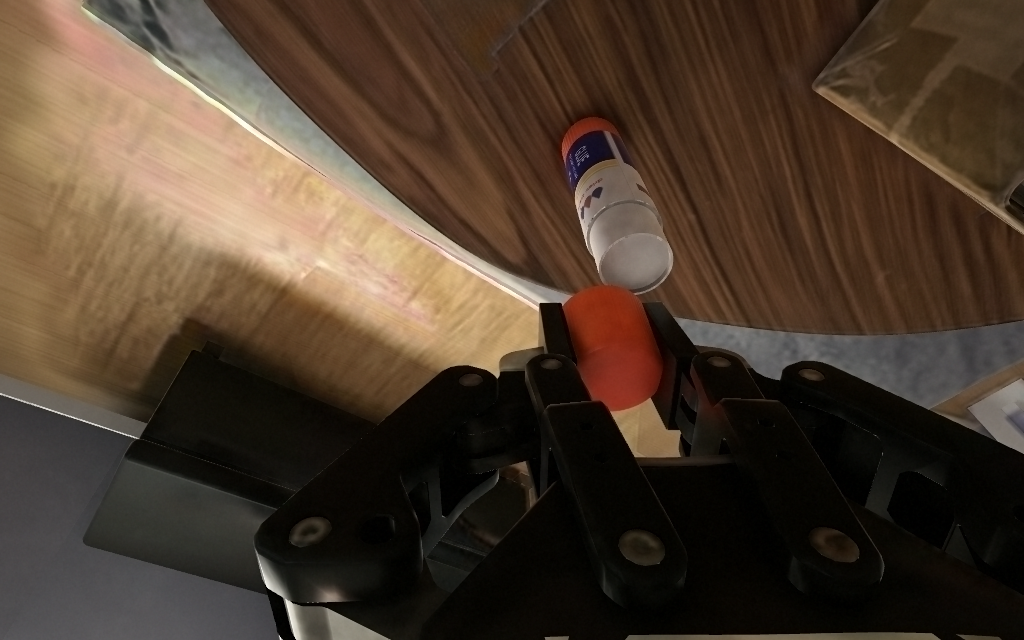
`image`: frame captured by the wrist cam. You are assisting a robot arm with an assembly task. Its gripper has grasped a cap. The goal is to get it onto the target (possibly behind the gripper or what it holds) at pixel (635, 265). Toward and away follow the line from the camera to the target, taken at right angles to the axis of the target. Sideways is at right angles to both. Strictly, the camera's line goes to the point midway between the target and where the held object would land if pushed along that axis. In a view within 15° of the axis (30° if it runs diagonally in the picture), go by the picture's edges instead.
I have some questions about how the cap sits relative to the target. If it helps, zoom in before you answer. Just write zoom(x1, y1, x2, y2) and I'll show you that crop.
zoom(470, 220, 710, 460)
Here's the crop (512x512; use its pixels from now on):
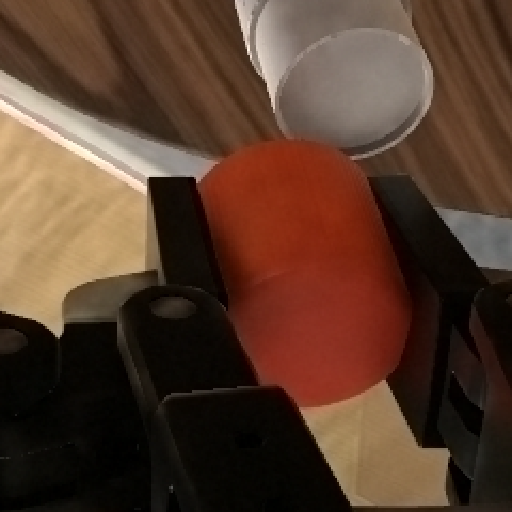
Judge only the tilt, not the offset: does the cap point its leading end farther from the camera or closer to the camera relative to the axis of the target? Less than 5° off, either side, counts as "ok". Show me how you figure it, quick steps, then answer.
If it were straight, the cap would be seen about 41° from end-on
It's seen about 41° from end-on
Its rear end leans 41 - 41 = 0°
=> ok
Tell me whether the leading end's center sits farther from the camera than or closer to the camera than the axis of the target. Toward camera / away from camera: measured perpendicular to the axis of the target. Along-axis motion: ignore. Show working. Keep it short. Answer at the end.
Leading end at [277, 215], target at [353, 97]
Gap along the axis ≈ 17.0 mm
Pushed straight on, it lands at [259, 144]
Its miss has a component of 17.1 px farther from the camera
Scale that way ≈ 5.28 px/mm
Offset = 17.1 / 5.28 = 3.2 mm
=> Farther
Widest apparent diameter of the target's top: 164 px
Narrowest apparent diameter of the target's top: 127 px
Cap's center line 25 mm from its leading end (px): [311, 339]
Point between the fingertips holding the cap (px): [274, 236]
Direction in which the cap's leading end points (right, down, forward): [-0.05, -0.63, 0.78]
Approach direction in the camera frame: [-0.04, -0.63, 0.77]
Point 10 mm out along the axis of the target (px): [368, 136]
